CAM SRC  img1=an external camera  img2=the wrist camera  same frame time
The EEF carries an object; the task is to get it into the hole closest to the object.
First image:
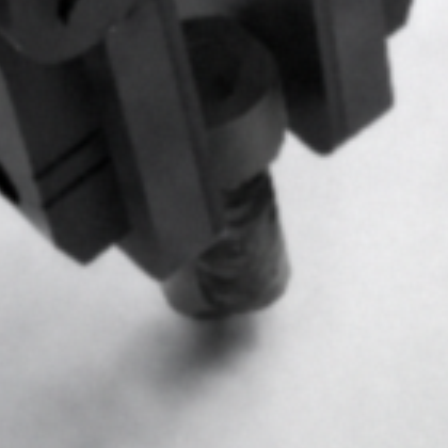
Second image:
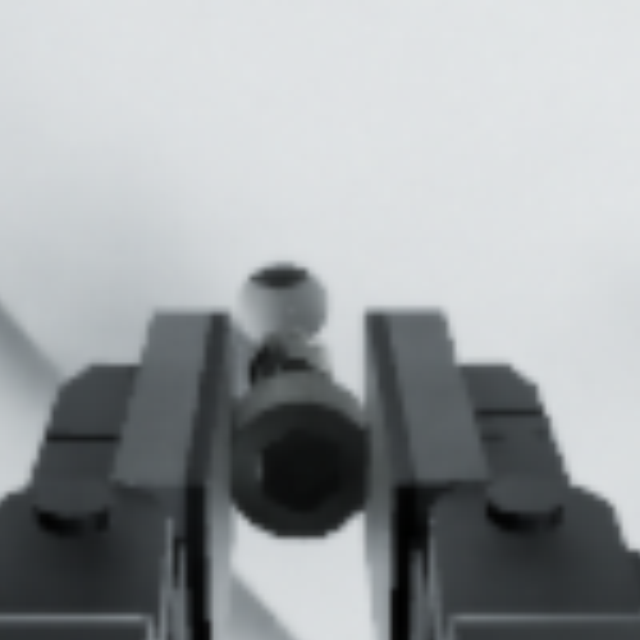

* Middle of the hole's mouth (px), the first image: (208, 274)
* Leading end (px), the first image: (245, 280)
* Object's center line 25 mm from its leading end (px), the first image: (204, 97)
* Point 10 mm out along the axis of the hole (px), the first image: (203, 216)
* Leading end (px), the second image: (290, 367)
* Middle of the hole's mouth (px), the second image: (281, 307)
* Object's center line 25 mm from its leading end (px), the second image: (299, 458)
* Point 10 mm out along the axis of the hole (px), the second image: (284, 353)
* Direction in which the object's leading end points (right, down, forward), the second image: [-0.01, -0.18, 0.98]
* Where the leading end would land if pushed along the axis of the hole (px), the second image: (288, 348)
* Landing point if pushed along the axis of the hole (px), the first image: (247, 303)
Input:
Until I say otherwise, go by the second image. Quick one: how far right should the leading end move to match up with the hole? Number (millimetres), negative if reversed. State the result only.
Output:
-0.4
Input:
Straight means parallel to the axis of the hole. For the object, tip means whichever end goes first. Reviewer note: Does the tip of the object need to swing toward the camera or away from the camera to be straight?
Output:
The tip needs to swing 9.4° toward the camera.
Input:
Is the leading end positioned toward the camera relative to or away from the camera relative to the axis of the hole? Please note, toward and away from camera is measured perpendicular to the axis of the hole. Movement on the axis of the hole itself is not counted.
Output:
Away
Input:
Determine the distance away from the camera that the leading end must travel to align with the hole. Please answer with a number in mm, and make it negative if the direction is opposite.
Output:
-4.6
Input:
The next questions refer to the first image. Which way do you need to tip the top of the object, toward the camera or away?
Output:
toward
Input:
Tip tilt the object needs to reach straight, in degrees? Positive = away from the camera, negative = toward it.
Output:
+7.6°
